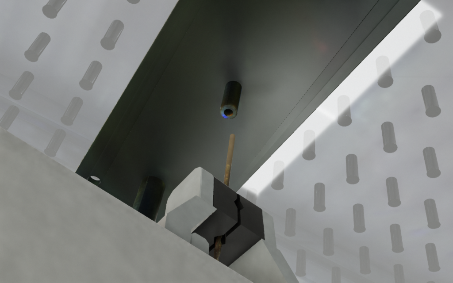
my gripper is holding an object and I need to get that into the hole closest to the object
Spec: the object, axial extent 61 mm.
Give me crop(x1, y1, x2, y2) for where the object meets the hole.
crop(180, 80, 290, 190)
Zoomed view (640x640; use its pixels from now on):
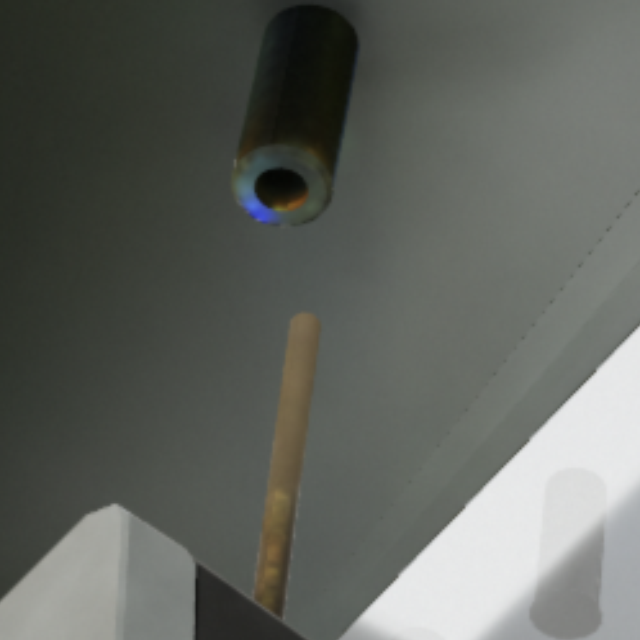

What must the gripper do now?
Tilt the object's rear end 3° away from the viewer, pivoting on its leading end. Move the object 3.2 mm to the left and 2.0 mm toward the viewer. Then slide it straight in.
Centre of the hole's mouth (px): (281, 189)
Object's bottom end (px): (305, 322)
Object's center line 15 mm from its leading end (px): (285, 474)
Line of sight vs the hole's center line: 39°
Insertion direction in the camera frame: [0.13, -0.66, 0.74]
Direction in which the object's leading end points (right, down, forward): [0.09, -0.62, 0.78]
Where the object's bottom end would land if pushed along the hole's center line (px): (324, 221)
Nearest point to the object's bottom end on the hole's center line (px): (260, 289)
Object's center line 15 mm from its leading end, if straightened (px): (276, 483)
